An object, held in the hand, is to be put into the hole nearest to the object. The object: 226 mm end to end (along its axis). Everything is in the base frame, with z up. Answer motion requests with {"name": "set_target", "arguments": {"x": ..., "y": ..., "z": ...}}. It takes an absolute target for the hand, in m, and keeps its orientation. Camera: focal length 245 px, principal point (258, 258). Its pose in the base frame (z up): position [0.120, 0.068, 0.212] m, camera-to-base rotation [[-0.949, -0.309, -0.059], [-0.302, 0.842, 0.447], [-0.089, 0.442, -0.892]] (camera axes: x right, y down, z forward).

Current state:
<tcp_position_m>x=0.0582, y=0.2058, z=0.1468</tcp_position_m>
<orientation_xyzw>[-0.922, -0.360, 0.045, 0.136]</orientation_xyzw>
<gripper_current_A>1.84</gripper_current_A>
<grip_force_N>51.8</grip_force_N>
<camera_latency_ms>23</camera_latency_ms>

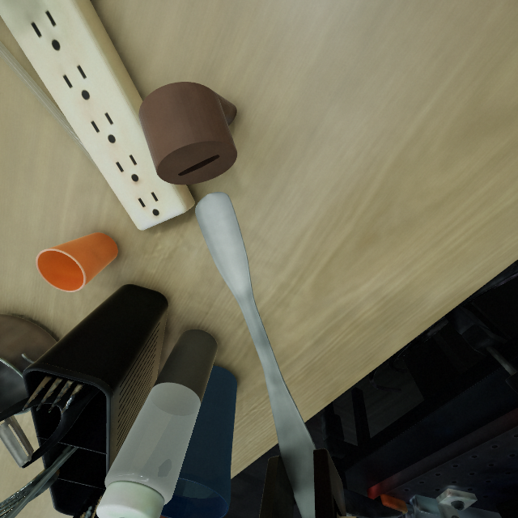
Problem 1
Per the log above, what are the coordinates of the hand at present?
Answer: x=0.0582, y=0.2058, z=0.1468
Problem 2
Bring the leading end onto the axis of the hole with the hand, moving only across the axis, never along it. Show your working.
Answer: Now at x=0.0582, y=0.2058, z=0.1468
Move by x=0.0000, y=-0.0022, z=0.0034
x: 0.0582 + 0.0000 = 0.0582
y: 0.2058 - 0.0022 = 0.2036
z: 0.1468 + 0.0034 = 0.1502
Answer: {"name": "set_target", "arguments": {"x": 0.0582, "y": 0.2036, "z": 0.1502}}
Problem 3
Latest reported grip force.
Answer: 51.8 N
